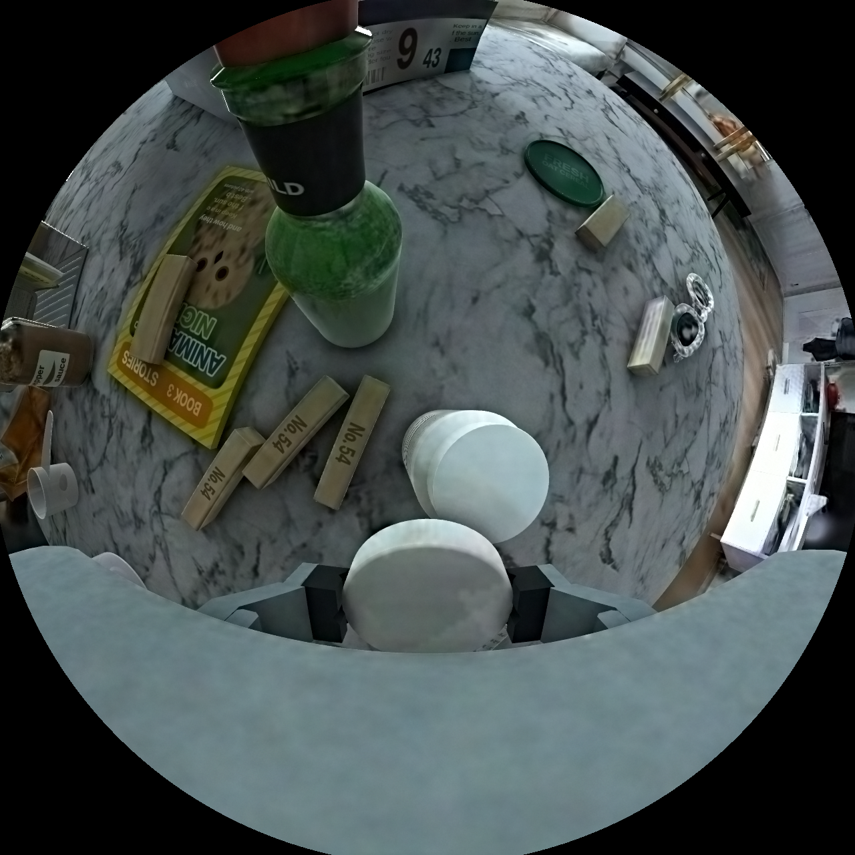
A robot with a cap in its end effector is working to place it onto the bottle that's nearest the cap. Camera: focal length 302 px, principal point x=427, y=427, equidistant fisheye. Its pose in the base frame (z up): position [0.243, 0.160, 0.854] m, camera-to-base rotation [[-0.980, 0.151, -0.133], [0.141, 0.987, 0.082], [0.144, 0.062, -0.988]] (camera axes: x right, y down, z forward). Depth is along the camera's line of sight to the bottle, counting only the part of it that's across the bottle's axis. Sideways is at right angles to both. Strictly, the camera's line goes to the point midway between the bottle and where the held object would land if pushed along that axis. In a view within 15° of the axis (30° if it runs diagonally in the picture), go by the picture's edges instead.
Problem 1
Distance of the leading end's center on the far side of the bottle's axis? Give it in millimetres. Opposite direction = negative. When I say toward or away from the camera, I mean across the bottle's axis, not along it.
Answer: +11.5
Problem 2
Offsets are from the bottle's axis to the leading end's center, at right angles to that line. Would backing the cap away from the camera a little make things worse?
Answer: Yes
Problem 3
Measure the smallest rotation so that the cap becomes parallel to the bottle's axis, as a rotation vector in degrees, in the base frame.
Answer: [5, -9, 0]
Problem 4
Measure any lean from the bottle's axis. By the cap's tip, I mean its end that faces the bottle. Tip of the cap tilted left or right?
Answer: Right
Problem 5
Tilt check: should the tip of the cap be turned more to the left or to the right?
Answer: left
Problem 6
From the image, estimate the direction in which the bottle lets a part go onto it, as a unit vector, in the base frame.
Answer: [0.00, 0.00, -1.00]
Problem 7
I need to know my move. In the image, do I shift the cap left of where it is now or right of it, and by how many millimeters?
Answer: Right of it, 34.2 mm
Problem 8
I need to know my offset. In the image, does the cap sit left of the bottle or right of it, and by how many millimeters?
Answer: Left of it, 34.2 mm
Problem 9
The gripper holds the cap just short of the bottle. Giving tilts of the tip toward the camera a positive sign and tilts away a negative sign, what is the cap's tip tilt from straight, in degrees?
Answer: +2°
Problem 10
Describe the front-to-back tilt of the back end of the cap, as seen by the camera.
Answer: Leaning away from the camera
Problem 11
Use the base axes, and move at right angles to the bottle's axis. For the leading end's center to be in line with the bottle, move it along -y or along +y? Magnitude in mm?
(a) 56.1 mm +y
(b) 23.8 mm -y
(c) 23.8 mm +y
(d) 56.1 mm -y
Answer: b
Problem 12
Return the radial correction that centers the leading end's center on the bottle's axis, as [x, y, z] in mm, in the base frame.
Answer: [-27.1, -23.8, 0.0]
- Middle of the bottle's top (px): x=495, y=487
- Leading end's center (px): x=427, y=584
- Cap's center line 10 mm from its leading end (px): x=427, y=607
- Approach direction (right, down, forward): [-0.14, -0.06, 0.99]
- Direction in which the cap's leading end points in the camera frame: [0.00, -0.18, 0.98]
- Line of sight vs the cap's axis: 40°
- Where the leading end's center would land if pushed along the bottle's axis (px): x=423, y=568
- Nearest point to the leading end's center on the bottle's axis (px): x=507, y=495
